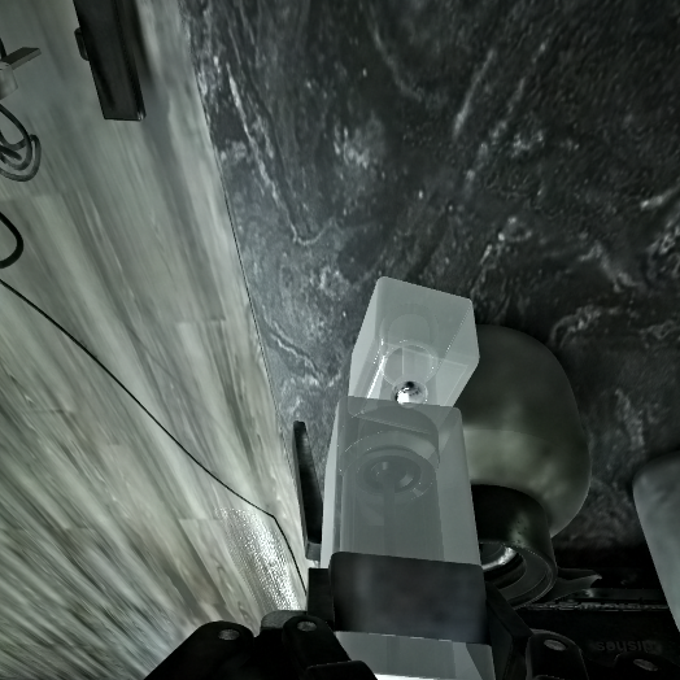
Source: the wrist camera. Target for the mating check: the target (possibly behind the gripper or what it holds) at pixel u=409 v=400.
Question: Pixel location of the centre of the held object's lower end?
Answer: [387, 442]

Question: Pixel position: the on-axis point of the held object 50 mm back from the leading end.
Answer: [390, 545]

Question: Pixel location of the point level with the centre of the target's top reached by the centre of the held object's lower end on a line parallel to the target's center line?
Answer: [388, 396]

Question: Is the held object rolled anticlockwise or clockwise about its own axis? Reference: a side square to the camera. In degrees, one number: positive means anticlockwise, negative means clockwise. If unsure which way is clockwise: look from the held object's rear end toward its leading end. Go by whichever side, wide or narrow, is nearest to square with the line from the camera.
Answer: -14

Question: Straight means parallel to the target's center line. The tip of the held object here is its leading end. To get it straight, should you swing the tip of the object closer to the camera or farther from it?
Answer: farther

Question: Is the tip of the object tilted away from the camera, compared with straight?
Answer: No

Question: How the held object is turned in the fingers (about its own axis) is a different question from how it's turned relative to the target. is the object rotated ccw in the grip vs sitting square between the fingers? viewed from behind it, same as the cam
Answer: no

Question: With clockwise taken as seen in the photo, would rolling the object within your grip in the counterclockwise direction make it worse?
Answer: No

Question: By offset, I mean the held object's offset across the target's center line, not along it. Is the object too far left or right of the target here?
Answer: left
